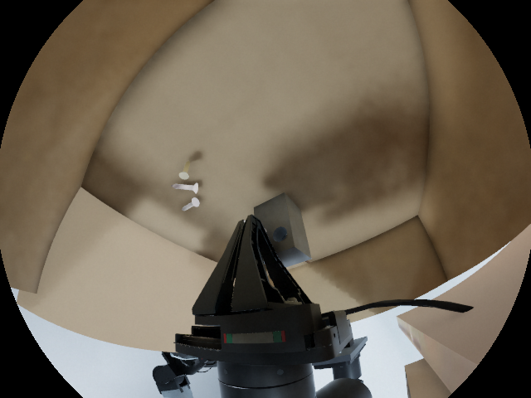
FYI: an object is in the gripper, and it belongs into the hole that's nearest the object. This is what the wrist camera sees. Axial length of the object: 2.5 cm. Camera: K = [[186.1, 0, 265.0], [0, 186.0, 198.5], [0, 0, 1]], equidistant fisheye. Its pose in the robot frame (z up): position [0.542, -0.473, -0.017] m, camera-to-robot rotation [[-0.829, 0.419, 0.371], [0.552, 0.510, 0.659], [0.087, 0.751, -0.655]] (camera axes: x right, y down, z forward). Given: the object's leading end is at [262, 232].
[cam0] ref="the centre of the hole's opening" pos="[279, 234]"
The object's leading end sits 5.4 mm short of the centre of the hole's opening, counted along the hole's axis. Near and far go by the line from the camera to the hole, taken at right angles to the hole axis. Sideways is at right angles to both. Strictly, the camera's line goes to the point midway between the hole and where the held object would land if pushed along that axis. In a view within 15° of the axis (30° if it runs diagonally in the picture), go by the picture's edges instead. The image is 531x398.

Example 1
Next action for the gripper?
Tilt the object's back end 2° further from the camera, pivoting on its leading end. Shift the object 8 mm toward the top of the picture and 12 mm nearer to the camera. Then push it straight in.

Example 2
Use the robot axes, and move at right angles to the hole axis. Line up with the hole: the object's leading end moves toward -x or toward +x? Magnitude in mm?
14 mm -x

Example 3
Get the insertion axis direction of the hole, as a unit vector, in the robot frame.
[0.00, 1.00, 0.00]

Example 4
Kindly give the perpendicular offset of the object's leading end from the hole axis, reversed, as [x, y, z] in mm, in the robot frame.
[-13.8, 0.0, 4.3]

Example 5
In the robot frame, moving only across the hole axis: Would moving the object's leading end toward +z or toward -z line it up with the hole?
+z
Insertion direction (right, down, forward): [0.55, 0.51, 0.66]
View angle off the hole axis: 38°
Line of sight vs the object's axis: 41°
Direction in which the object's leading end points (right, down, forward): [0.53, 0.50, 0.69]
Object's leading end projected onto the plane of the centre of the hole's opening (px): [265, 235]
